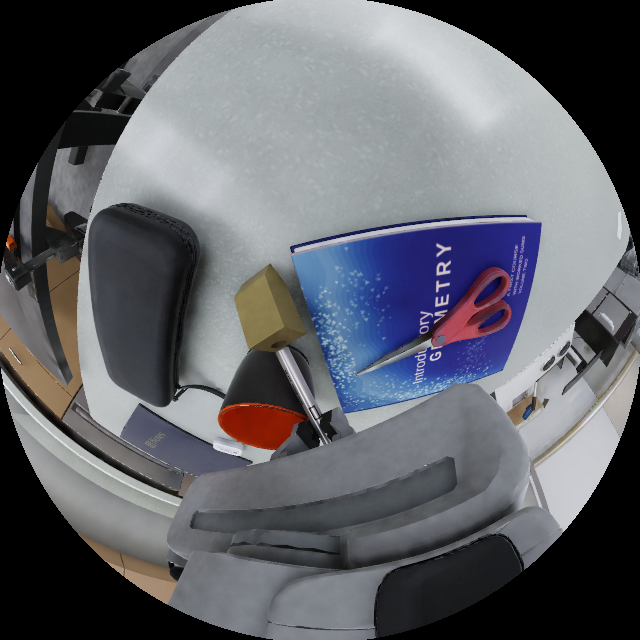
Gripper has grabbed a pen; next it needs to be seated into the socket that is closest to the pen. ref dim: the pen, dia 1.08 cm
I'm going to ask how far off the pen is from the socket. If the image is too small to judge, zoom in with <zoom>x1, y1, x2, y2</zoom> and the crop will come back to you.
<zoom>230, 300, 330, 400</zoom>
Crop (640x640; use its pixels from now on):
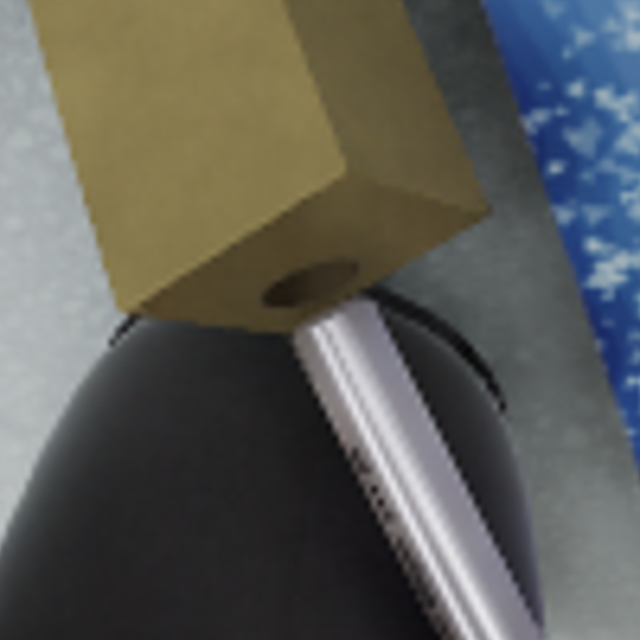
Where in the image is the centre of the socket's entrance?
[311, 284]
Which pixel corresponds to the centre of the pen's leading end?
[329, 314]
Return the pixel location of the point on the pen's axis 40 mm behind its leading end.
[480, 615]
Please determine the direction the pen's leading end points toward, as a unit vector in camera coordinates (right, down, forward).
[-0.45, -0.87, 0.18]
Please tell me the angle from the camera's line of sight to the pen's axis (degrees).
82 degrees
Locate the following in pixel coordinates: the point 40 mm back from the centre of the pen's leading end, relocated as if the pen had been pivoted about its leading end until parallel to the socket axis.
[456, 627]
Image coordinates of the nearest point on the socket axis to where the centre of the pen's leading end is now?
[319, 305]
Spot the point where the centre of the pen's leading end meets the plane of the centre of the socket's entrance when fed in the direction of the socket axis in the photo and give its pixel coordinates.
[321, 293]
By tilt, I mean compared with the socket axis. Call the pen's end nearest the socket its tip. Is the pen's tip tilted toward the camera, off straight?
Yes.
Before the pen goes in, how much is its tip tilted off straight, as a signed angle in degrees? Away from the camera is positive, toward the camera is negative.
-10°
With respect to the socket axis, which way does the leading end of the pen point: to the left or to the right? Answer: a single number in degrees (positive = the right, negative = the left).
-5
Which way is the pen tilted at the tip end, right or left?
Left
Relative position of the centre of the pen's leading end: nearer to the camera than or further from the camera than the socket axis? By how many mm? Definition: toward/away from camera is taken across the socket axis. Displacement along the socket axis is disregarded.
Can't tell exactly from this view: probably between 2.0 mm nearer and 9.0 mm further. I'd look again from closer, or from another side.
